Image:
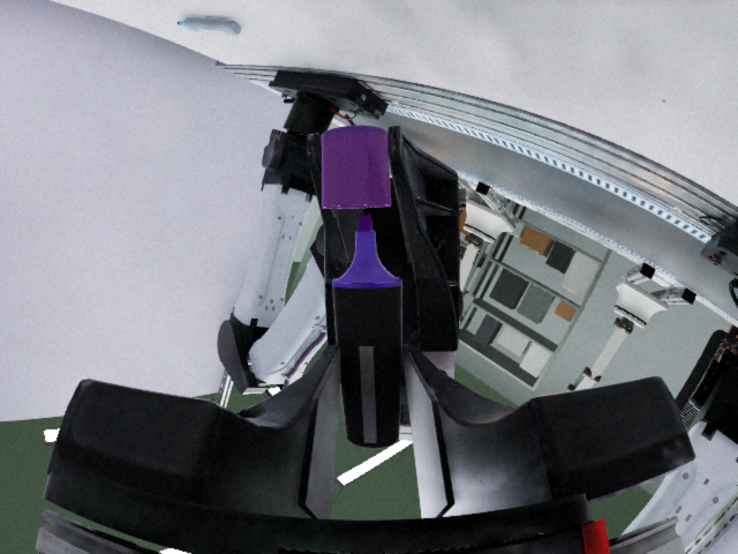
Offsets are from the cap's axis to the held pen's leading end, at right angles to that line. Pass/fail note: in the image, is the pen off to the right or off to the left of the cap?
Off to the right
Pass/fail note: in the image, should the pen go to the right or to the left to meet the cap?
To the left
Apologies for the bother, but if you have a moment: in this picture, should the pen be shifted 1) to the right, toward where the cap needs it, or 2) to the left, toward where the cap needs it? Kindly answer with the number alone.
2
